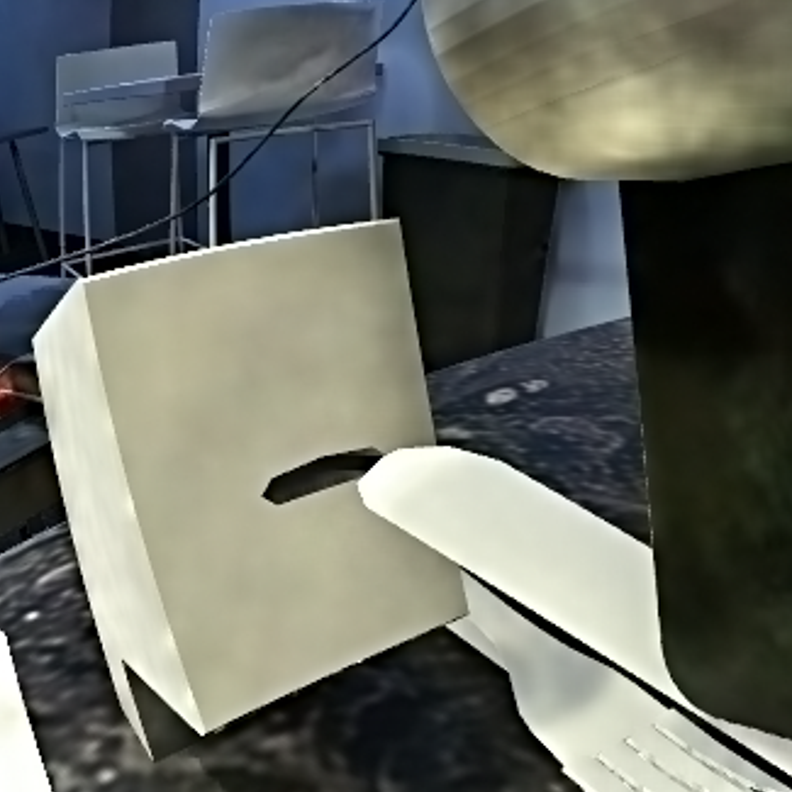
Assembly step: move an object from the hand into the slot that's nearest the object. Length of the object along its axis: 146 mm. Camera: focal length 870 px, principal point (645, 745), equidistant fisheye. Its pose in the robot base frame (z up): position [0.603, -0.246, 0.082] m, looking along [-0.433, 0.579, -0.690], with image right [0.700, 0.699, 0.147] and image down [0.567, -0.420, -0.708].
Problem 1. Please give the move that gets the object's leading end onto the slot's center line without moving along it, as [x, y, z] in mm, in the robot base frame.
[0.9, 2.9, -2.3]
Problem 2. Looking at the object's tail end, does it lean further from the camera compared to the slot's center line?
yes
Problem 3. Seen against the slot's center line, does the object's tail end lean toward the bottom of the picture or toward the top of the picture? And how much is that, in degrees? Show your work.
Leading end at (396, 459)
20 mm back along its center line: (575, 559)
If it were straight, that would be at (553, 467)
The difference has a component of 91.8 px toward the bottom of the picture
At about 15.37 px/mm, that's 91.8 / 15.37 = 6.0 mm
Its tail end leans asin(6.0 / 20) = 17° that way, so its leading end points toward the top of the picture
Final answer: down, 17°
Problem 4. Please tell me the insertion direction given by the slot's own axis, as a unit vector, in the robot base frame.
[-0.94, 0.00, -0.35]
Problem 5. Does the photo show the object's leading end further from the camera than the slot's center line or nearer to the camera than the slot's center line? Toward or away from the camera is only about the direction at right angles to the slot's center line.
nearer
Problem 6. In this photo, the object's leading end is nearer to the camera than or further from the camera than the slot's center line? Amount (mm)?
nearer, 3.5 mm
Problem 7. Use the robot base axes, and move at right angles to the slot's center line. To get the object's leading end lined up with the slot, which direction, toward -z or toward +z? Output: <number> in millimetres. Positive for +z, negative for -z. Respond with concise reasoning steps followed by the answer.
Move toward the bottom of the picture ≈ 1.5 mm, along [0.34, -0.31, -0.89]
Move further from the camera ≈ 3.5 mm, along [0.11, 0.95, -0.29]
z: 1.5 × -0.89 + 3.5 × -0.29 = -2.3 mm
Final answer: -2.3
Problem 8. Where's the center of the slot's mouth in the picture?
(325, 472)
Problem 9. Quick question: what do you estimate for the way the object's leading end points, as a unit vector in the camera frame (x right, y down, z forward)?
[-0.76, -0.52, 0.39]
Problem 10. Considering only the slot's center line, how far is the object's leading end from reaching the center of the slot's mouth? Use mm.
21.3 mm
